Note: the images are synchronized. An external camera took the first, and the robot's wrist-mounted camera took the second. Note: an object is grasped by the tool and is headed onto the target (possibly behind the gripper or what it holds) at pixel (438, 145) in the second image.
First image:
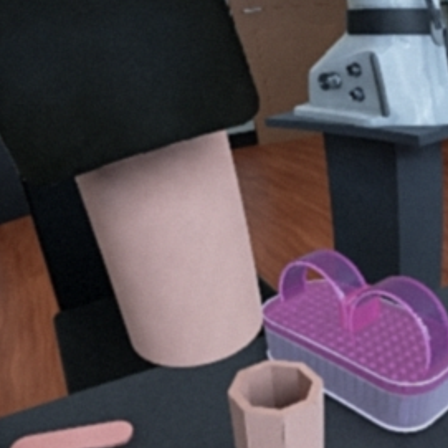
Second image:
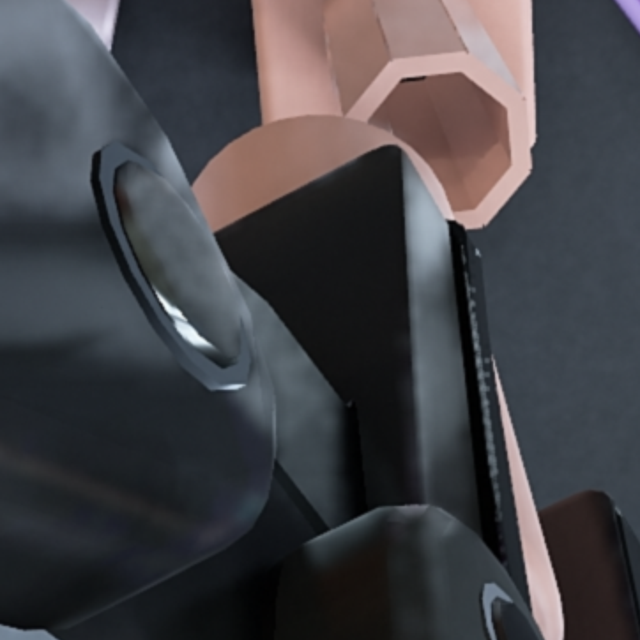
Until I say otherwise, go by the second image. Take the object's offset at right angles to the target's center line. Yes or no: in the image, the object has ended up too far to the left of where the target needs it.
Yes
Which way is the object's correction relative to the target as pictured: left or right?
Right
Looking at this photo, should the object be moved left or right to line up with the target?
It should be moved right.
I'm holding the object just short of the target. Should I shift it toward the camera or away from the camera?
I should shift it toward the camera.
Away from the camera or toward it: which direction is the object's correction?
Toward the camera.
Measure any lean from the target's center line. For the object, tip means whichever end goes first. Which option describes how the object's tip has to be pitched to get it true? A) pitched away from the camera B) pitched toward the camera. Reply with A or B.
A
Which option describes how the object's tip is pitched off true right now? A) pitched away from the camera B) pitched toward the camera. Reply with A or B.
B
